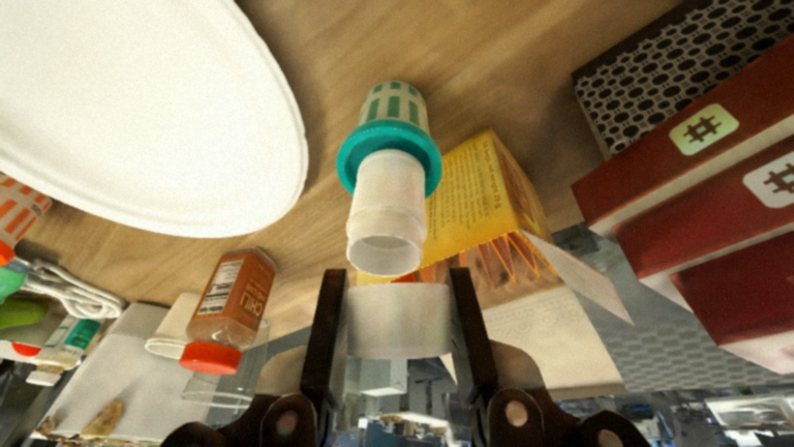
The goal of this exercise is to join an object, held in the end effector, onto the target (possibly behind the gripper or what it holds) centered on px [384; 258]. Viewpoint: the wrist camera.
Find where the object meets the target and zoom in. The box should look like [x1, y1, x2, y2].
[300, 180, 530, 410]
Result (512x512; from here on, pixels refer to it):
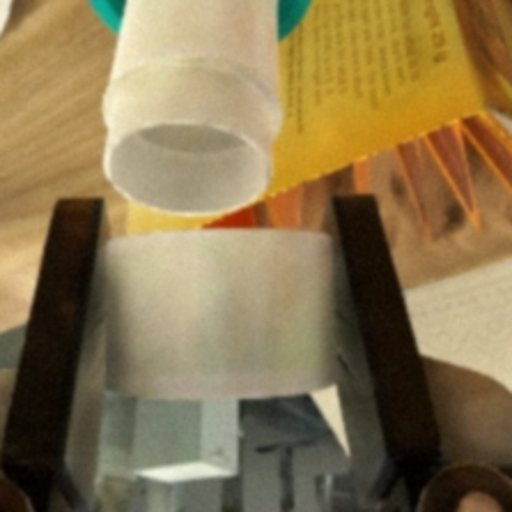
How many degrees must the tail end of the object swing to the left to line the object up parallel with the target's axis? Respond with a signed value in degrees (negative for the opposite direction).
4
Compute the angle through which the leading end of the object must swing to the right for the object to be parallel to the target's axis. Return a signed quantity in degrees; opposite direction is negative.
4
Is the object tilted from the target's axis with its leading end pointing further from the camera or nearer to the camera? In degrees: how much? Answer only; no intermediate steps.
Nearer, 22°
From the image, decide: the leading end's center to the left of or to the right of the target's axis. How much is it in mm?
Right, 5.5 mm
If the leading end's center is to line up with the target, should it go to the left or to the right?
Left
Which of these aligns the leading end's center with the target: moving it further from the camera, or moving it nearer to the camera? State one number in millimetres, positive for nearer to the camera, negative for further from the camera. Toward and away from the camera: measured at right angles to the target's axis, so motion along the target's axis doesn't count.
-9.7
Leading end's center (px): [219, 240]
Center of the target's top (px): [188, 173]
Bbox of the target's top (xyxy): [103, 121, 273, 216]
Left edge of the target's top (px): [102, 169]
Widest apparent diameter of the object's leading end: 224 px
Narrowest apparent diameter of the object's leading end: 21 px
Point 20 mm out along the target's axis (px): [180, 282]
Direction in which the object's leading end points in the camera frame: [-0.02, -0.96, 0.29]
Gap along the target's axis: 17.5 mm
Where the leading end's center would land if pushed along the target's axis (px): [222, 142]
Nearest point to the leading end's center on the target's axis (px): [181, 267]
